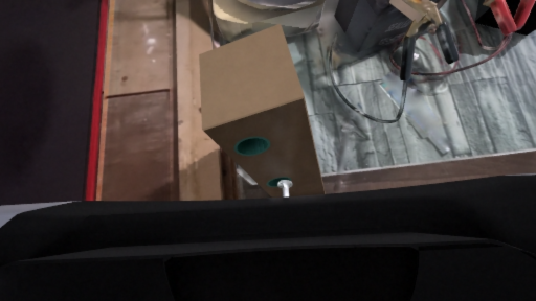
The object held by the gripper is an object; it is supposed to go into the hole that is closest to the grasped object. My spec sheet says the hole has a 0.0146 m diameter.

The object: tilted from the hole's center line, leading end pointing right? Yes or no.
Yes

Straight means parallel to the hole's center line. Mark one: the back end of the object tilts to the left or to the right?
left

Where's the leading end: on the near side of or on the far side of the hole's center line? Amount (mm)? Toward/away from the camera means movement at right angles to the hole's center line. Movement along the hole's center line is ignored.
0 mm

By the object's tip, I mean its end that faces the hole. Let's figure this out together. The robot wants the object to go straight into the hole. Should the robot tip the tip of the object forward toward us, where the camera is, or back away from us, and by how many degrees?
Forward toward us, 7.8 degrees.

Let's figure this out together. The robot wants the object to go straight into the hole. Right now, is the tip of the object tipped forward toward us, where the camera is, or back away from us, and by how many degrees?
Back away from us, 7.8 degrees.

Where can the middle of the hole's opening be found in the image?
x=279, y=182

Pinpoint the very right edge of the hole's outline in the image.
x=289, y=179

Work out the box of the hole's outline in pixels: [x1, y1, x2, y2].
[268, 177, 289, 186]

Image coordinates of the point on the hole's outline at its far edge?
x=279, y=185

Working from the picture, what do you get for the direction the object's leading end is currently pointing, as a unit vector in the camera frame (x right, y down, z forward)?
[-0.02, -0.81, 0.58]

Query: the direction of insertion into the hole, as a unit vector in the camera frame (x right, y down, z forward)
[-0.17, -0.86, 0.48]

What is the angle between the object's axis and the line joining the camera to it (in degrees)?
62.5

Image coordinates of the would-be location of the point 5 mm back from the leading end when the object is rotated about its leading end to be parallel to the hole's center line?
x=286, y=190

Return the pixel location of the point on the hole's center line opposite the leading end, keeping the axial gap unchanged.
x=279, y=184

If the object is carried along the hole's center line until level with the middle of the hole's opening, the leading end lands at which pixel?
x=284, y=180

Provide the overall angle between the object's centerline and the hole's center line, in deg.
10.8
